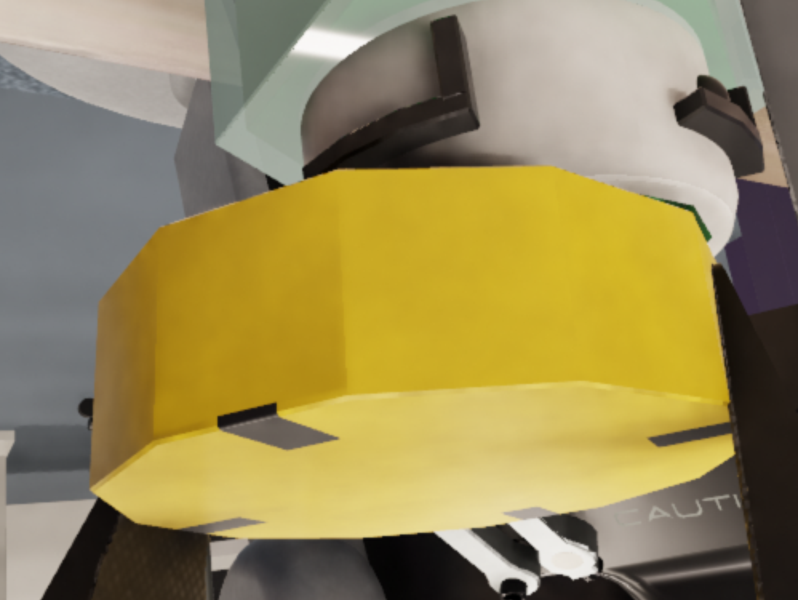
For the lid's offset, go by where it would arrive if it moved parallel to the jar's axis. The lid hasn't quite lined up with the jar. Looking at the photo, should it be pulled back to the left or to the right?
It should be pulled back to the right.
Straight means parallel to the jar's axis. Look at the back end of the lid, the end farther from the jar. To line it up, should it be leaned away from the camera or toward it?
Away
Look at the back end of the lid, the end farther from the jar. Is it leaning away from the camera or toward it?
Toward it
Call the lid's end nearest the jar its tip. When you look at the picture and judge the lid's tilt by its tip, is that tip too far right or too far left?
The tip is too far right.
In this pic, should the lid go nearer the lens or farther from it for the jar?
Farther
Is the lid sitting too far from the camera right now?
No
